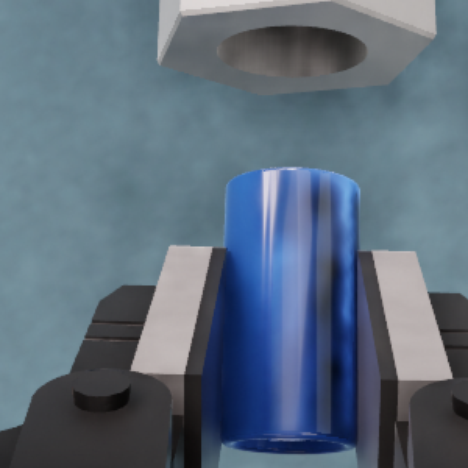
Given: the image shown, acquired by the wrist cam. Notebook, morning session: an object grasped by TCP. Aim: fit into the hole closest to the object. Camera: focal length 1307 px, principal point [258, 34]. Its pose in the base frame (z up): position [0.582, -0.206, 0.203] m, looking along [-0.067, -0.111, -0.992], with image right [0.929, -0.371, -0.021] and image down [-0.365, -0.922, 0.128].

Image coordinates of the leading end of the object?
[292, 187]
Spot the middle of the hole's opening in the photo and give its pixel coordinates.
[292, 52]
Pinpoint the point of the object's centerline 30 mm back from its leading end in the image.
[289, 445]
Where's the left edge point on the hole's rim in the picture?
[216, 52]
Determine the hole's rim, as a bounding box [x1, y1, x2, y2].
[217, 25, 368, 77]
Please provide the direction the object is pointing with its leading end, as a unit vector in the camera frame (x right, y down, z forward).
[0.02, -0.91, 0.41]
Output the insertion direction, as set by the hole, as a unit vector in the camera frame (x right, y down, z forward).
[0.01, -0.94, 0.35]
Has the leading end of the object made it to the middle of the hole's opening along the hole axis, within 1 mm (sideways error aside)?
No
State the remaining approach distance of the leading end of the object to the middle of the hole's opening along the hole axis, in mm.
17.2 mm
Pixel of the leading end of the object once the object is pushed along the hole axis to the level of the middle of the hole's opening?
[293, 54]
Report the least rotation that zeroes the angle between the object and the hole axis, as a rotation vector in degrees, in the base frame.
[3, -1, 1]
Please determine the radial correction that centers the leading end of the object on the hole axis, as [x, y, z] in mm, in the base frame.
[0.0, 0.3, 0.5]
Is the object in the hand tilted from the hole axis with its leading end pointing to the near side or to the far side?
Far side
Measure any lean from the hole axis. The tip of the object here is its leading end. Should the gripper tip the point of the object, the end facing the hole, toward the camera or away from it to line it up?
Toward the camera
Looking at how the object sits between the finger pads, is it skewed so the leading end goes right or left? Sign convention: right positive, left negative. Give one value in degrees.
0
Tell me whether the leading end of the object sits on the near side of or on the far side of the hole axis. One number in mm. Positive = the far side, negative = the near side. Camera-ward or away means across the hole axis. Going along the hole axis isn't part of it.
0.5
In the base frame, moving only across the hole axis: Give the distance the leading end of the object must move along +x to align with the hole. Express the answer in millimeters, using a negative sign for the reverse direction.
0.0
